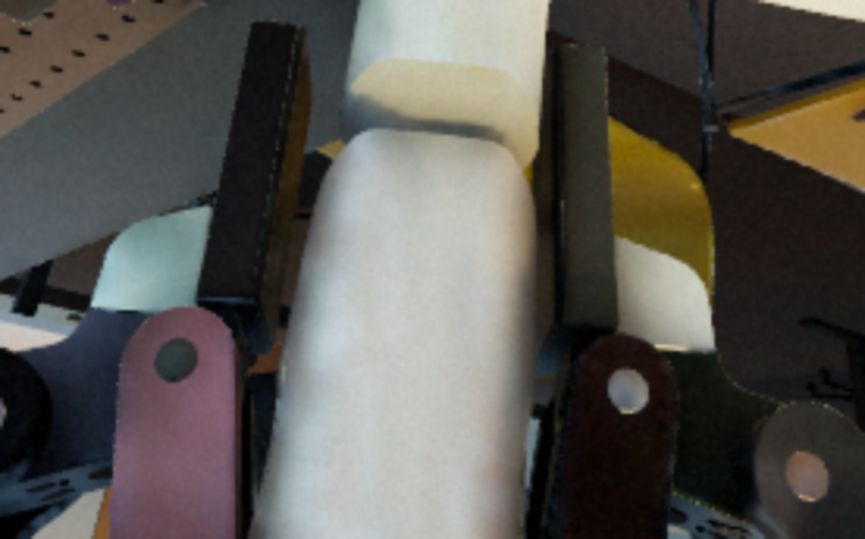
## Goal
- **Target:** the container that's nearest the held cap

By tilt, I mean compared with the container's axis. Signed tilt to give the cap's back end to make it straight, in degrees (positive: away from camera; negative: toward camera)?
+8.2°
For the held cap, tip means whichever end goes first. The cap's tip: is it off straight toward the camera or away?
Away, by 8.2°.
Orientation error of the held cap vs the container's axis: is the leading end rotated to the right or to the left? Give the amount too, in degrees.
0.0°
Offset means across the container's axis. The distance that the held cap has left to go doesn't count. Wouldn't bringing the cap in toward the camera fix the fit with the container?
Yes
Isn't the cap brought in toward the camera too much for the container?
No
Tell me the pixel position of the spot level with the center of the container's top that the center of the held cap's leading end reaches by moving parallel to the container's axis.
(429, 185)
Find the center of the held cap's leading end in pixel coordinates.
(424, 225)
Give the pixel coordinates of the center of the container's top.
(438, 139)
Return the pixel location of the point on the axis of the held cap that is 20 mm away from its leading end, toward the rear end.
(406, 384)
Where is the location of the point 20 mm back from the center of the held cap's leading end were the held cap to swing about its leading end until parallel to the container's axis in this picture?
(405, 391)
